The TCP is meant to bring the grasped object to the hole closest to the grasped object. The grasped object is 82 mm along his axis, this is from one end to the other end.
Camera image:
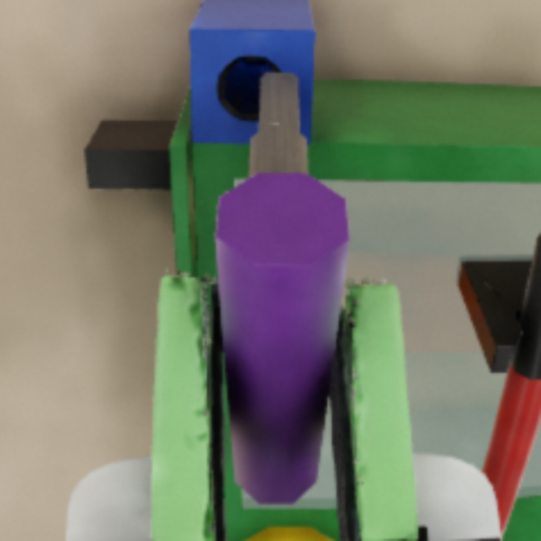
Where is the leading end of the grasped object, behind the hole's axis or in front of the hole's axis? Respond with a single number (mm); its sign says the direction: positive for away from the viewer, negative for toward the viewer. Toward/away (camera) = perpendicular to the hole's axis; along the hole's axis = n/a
-3

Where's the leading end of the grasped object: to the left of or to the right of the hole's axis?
right

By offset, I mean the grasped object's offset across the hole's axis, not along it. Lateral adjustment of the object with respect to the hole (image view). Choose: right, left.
Left

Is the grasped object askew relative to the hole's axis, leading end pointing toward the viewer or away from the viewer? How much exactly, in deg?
17 degrees toward

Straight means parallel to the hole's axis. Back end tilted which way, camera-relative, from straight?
Away from the camera.
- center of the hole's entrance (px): [251, 89]
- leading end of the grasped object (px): [279, 83]
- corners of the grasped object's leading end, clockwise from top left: [263, 69], [295, 70], [294, 96], [263, 95]
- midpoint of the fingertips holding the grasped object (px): [275, 312]
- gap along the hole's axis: 4 mm
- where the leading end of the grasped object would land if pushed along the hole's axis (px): [279, 77]
